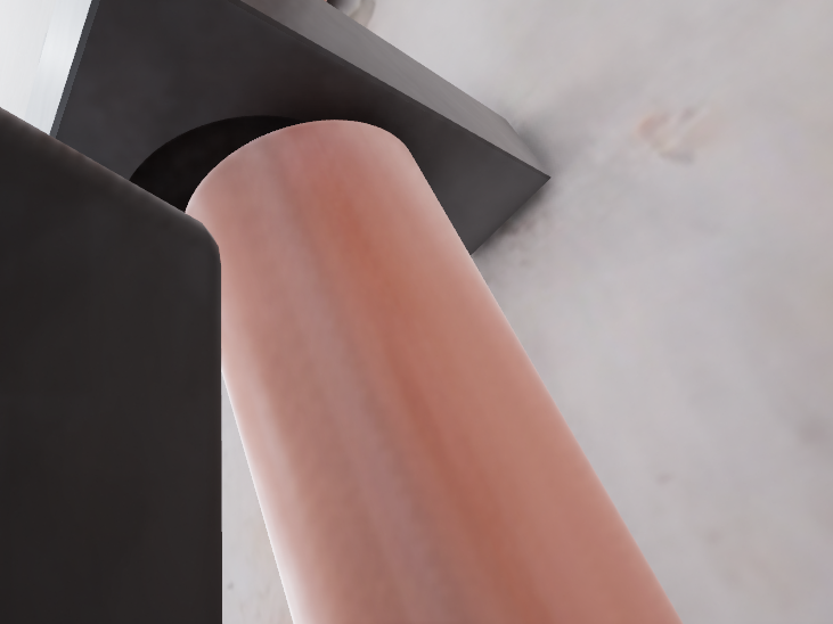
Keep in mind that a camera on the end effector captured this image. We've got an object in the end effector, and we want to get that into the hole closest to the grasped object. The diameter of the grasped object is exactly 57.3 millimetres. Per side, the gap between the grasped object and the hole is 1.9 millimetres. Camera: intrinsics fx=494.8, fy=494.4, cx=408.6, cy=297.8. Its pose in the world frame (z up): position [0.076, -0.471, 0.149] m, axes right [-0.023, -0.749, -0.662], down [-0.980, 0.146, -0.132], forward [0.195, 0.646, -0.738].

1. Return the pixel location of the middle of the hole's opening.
[256, 220]
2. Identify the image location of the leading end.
[308, 214]
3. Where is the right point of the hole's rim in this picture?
[369, 185]
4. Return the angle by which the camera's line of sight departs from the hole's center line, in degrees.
47°
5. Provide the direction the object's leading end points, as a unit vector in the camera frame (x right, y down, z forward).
[-0.40, -0.82, 0.41]
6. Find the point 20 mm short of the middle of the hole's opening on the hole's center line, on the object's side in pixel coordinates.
[276, 281]
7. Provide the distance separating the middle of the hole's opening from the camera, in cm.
13.3 cm
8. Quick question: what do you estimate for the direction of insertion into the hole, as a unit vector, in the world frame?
[0.87, 0.48, 0.00]
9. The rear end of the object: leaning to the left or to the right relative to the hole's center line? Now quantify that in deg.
right, 1°
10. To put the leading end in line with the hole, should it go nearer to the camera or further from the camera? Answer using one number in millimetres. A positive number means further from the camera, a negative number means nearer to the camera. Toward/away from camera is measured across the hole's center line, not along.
4
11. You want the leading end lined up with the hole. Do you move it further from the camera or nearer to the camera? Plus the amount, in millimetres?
further, 4 mm
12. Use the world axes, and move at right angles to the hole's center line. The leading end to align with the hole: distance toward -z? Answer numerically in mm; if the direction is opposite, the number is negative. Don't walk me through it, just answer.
-6
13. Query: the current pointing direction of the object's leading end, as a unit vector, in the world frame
[0.89, 0.45, 0.08]
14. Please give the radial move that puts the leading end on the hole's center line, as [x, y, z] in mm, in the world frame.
[-5.8, 10.4, 5.7]
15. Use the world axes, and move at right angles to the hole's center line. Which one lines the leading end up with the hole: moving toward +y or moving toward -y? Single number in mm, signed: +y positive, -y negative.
10
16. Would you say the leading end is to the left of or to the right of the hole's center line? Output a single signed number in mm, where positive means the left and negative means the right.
-12
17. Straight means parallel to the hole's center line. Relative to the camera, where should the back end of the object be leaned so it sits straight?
Toward the camera
